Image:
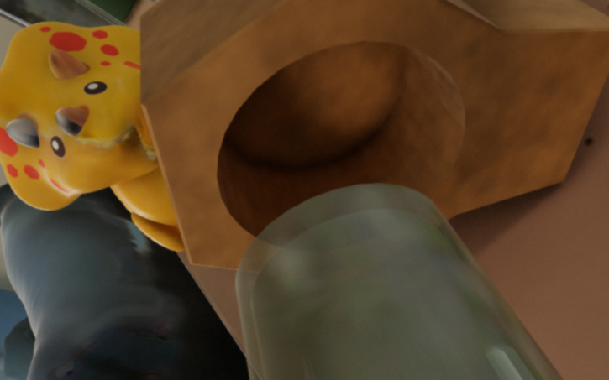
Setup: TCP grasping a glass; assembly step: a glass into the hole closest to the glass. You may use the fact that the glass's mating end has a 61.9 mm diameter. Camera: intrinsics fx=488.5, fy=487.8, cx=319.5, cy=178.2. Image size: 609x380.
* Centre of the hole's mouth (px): [347, 162]
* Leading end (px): [344, 266]
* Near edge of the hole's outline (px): [304, 55]
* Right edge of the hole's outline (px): [464, 109]
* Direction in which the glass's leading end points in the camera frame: [-0.28, -0.63, 0.72]
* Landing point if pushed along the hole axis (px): [334, 243]
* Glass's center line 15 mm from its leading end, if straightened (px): [362, 312]
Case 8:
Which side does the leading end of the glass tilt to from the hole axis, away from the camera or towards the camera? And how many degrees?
1° towards
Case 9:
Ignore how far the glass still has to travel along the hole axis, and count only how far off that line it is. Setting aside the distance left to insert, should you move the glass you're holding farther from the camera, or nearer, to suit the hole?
Nearer
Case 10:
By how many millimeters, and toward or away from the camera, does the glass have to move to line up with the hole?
27.0 mm toward the camera.
